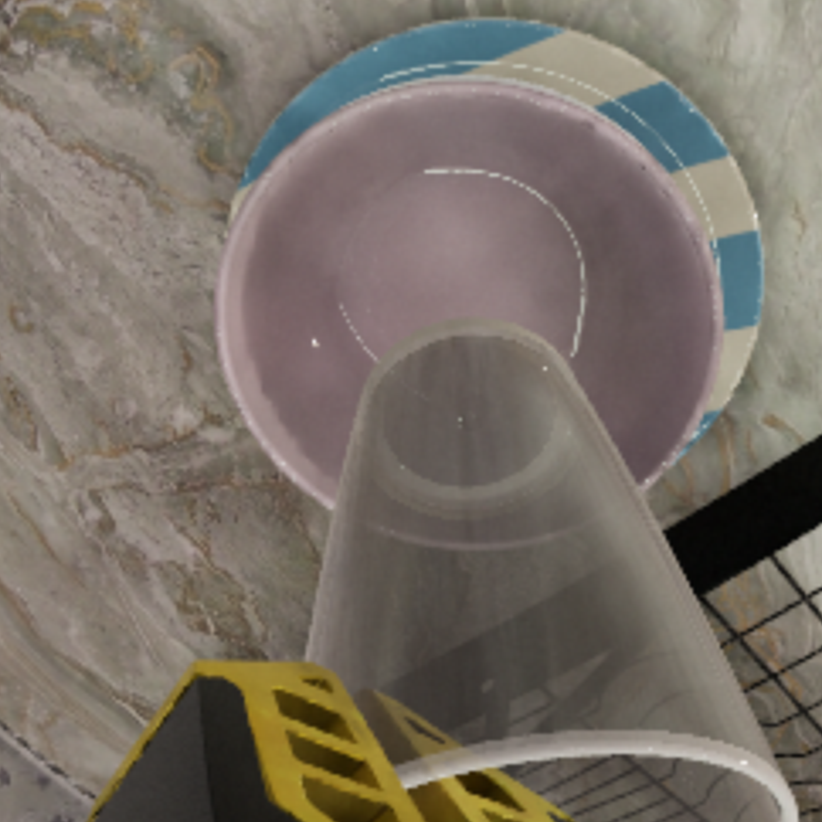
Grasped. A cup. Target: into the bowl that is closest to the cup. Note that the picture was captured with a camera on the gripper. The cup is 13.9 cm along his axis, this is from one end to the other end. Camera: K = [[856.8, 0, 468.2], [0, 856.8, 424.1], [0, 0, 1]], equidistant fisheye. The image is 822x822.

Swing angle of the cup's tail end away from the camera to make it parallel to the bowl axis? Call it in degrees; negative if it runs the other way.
-3

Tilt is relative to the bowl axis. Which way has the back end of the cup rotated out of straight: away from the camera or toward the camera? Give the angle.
Away from the camera, 3°

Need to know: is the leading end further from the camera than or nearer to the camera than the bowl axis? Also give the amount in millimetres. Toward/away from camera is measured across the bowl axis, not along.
9.9 mm further

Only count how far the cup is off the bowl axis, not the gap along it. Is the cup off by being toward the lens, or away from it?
Away from the lens, 9.9 mm.

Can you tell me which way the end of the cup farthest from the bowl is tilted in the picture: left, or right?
Right
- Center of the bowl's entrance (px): (463,346)
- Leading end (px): (469,414)
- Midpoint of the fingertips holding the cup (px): (323,699)
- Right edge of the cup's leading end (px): (575,422)
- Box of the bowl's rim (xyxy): [223, 97, 713, 544]
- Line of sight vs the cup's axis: 33°
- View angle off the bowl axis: 25°
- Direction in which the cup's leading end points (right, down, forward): [-0.08, -0.55, 0.83]
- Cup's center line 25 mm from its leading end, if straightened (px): (462,462)
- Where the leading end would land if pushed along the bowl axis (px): (474,378)
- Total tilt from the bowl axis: 9°
